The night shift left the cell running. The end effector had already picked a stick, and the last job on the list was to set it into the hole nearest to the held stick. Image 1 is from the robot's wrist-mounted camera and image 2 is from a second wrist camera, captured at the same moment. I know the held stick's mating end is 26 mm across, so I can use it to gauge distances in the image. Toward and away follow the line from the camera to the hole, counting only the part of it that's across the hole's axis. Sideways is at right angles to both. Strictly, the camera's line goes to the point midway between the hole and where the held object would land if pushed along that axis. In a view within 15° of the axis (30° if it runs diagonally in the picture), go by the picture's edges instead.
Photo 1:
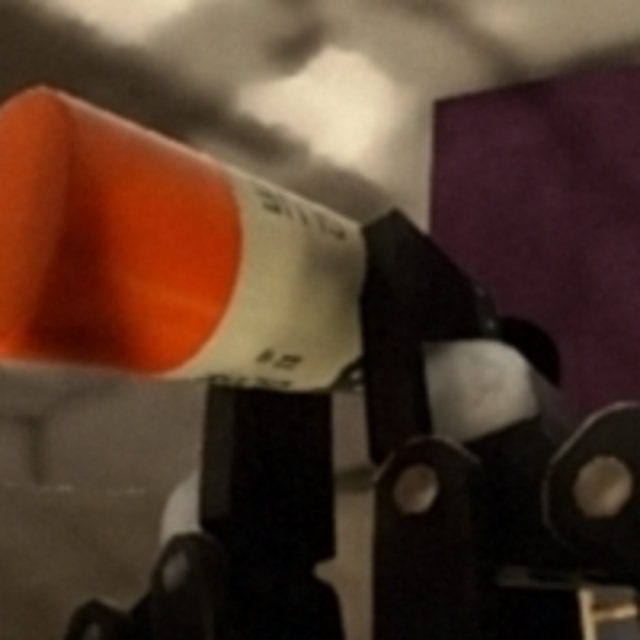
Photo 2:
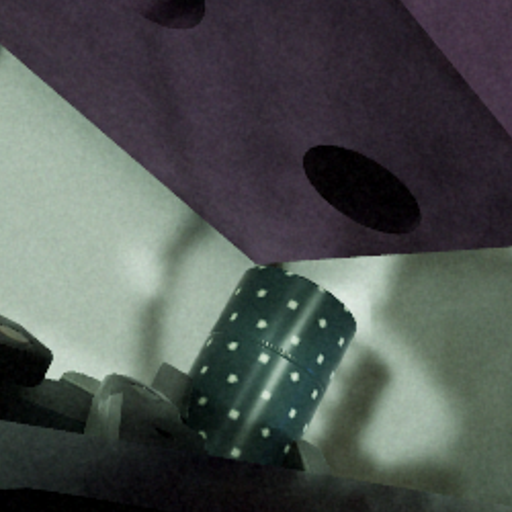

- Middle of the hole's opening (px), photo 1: (501, 375)
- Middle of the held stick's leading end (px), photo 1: (441, 335)
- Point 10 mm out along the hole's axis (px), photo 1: (485, 368)
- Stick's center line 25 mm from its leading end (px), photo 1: (374, 318)
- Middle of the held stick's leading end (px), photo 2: (300, 301)
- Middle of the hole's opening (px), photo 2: (360, 191)
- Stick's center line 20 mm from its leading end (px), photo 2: (256, 386)
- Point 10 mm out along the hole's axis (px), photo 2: (336, 230)
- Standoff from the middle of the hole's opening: 24.9 mm
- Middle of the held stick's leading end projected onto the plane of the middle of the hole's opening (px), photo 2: (359, 205)
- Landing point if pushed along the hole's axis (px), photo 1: (487, 357)

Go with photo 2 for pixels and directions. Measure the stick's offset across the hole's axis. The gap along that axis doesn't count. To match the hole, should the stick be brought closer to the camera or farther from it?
Closer

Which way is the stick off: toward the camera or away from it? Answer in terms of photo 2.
Away from the camera, 5.4 mm.

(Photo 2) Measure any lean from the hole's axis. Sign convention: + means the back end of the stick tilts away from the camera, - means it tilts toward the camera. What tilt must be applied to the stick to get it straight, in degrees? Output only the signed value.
+4

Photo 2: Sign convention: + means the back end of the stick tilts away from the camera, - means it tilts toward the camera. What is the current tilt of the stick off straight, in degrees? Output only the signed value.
-4

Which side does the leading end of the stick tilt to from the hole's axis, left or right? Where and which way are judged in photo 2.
Left

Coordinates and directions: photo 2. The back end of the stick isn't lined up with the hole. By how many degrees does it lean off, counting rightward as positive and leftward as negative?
+4°

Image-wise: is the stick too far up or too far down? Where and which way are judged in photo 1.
Too far up

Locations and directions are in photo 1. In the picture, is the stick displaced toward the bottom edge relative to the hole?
No
